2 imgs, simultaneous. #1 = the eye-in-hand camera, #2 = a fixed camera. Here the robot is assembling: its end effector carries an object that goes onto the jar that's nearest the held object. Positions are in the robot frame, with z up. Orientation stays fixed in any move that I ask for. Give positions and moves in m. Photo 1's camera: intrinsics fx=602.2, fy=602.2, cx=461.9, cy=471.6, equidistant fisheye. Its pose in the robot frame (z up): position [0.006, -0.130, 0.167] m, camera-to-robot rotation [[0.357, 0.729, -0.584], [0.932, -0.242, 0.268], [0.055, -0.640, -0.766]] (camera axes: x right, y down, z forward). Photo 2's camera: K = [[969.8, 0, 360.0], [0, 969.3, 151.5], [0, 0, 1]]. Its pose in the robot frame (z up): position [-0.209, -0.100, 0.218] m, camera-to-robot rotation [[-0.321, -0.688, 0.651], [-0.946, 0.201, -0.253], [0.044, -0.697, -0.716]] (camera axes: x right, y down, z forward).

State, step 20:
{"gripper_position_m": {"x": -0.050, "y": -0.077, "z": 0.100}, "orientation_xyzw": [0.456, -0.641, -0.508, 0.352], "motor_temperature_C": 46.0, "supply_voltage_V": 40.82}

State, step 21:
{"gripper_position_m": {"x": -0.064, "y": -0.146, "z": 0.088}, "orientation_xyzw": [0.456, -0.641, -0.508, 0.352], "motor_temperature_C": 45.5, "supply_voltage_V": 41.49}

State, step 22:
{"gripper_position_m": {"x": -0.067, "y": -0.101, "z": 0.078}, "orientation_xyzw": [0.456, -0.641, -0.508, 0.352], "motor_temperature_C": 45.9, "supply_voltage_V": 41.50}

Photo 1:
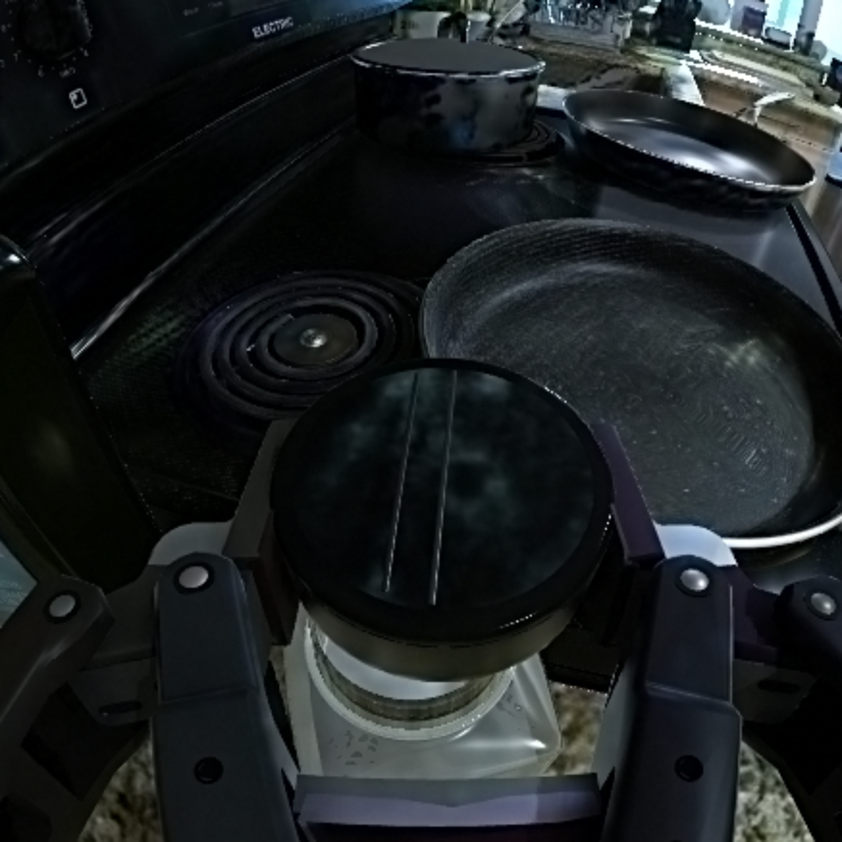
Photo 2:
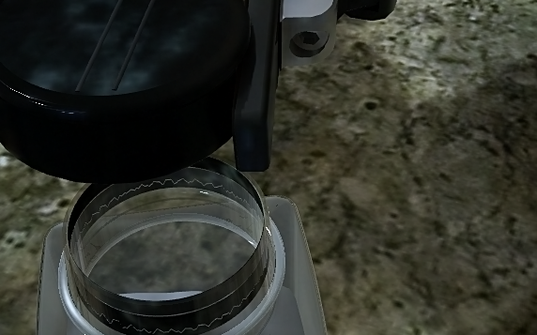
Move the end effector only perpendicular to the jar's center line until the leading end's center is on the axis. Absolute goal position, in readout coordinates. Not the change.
{"x": -0.073, "y": -0.105, "z": 0.078}

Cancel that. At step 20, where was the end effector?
{"x": -0.050, "y": -0.077, "z": 0.100}

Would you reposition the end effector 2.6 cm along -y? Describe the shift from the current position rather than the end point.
{"x": 0.000, "y": -0.026, "z": 0.000}
